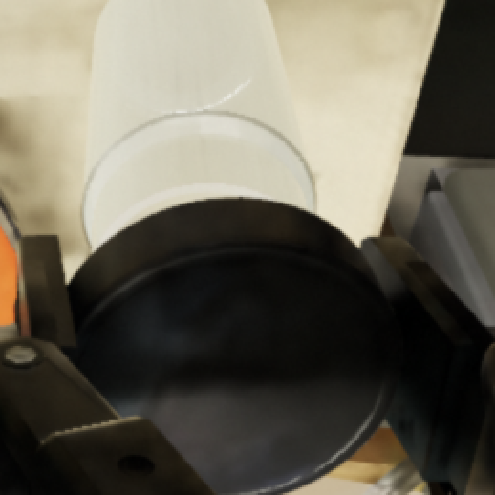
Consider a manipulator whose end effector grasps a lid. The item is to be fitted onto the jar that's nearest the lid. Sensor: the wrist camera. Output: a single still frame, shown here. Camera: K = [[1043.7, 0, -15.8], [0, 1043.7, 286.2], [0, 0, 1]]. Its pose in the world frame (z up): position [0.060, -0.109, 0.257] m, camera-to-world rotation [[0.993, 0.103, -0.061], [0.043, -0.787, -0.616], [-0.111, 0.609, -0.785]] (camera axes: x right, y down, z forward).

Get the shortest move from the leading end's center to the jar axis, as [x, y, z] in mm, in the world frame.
[1.3, -9.5, 0.0]
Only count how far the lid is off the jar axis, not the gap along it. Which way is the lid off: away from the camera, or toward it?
toward
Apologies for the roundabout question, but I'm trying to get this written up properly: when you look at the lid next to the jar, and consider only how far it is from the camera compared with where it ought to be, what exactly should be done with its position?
Move it farther from the camera
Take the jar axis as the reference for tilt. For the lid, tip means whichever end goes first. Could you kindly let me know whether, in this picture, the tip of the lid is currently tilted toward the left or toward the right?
The tip is tilted toward the left.
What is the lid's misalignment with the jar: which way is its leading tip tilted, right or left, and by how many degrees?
Left, 6 degrees
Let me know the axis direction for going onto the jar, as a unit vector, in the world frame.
[0.00, 0.00, -1.00]
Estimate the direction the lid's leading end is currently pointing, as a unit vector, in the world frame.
[-0.10, -0.06, -0.99]
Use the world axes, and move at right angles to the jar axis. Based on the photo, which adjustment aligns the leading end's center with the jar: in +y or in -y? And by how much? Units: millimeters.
9.5 mm -y
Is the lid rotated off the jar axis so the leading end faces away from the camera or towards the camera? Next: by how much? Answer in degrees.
2 degrees away
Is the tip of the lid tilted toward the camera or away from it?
away
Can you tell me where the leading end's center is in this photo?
[214, 338]
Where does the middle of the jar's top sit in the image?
[202, 278]
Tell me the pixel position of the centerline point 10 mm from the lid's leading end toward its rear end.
[225, 379]
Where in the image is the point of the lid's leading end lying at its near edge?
[201, 198]
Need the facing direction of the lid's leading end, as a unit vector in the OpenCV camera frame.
[0.01, -0.57, 0.82]
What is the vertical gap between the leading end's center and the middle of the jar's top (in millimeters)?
28.0
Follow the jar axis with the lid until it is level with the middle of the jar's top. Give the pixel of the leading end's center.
[204, 235]
